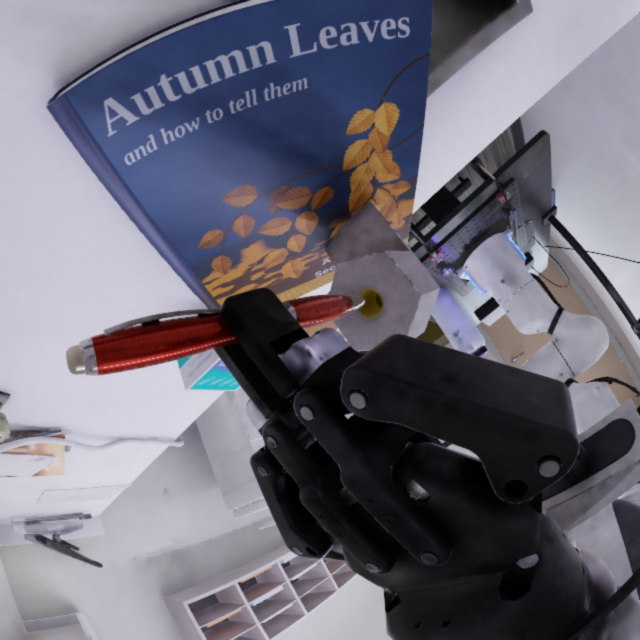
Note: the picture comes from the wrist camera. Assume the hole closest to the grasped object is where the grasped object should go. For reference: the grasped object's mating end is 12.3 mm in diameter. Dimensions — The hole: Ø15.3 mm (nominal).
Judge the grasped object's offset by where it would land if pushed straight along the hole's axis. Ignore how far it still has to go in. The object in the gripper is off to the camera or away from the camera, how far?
To the camera, 2.9 mm.
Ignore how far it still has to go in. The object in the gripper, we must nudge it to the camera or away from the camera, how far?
Away from the camera, 2.9 mm.
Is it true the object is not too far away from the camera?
Yes
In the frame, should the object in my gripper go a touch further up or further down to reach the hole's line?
down
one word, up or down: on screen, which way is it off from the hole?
up
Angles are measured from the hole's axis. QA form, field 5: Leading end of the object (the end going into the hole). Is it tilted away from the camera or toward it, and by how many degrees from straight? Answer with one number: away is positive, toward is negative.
-6.7°
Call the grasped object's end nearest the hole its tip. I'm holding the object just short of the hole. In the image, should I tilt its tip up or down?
Up
